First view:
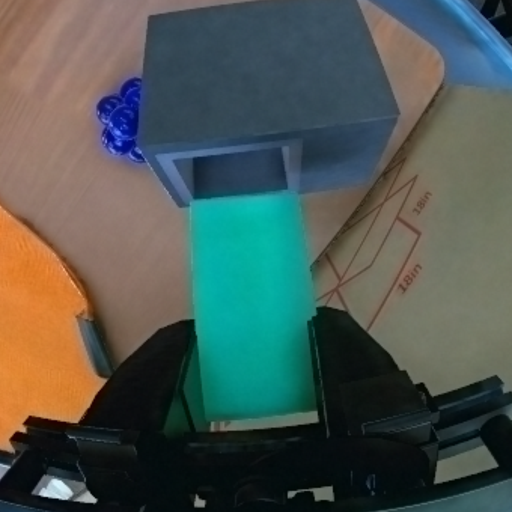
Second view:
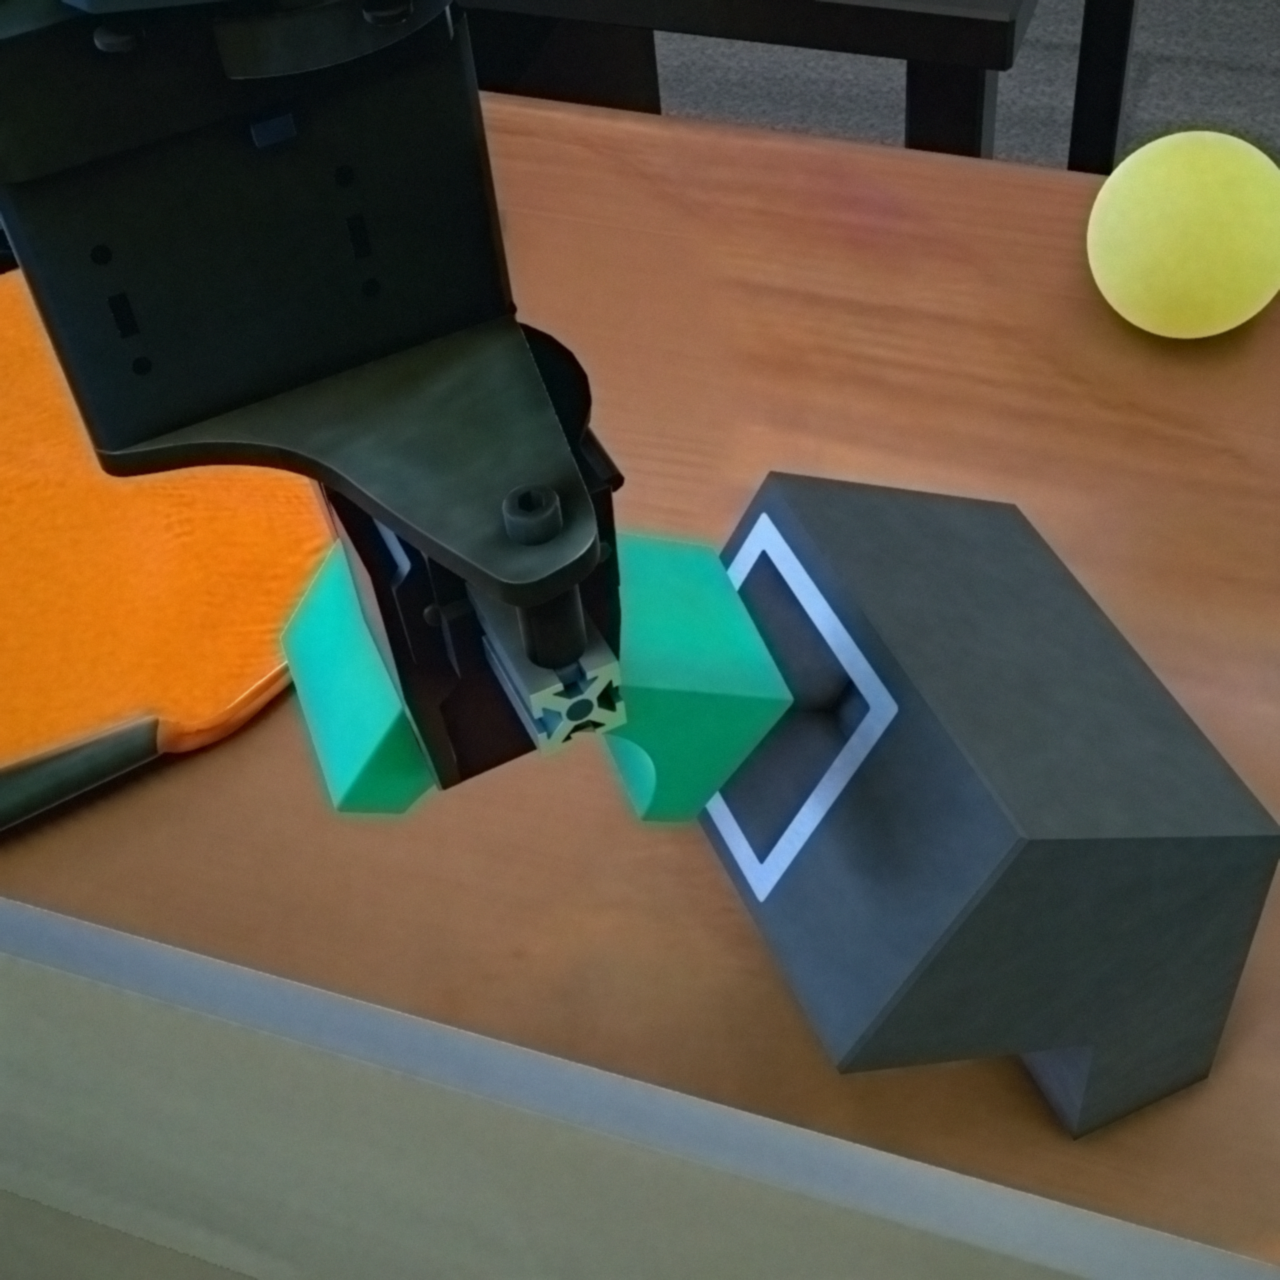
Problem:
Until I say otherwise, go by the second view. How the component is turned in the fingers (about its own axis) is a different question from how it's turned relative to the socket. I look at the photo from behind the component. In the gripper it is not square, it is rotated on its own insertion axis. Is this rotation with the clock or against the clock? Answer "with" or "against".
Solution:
with
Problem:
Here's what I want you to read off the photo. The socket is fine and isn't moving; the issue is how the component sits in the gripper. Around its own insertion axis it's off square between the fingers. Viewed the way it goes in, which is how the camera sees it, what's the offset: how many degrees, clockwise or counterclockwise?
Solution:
8 degrees clockwise
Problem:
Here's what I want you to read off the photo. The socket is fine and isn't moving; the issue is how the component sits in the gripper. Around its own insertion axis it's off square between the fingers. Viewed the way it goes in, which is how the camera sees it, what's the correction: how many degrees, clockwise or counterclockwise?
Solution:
8 degrees counterclockwise
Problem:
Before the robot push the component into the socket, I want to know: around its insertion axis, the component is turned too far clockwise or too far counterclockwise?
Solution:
Too far clockwise
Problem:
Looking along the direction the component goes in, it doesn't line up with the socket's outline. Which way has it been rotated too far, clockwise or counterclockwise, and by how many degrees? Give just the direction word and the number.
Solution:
clockwise 5
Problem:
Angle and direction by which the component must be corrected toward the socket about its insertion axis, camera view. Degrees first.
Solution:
5° counterclockwise
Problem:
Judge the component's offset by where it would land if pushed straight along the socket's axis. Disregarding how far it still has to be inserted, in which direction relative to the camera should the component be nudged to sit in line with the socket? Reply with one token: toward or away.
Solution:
away
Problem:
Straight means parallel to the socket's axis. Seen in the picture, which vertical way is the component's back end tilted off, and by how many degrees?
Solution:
Up, 2°
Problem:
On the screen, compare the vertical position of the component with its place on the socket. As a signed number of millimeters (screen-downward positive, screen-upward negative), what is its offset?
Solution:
-3 mm
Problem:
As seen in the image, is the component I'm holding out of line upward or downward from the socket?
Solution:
upward
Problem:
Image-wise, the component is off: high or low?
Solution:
High
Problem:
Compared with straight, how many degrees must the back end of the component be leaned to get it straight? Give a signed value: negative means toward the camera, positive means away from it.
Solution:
+2°
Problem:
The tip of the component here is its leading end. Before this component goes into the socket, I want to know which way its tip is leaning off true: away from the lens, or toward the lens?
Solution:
Away from the lens
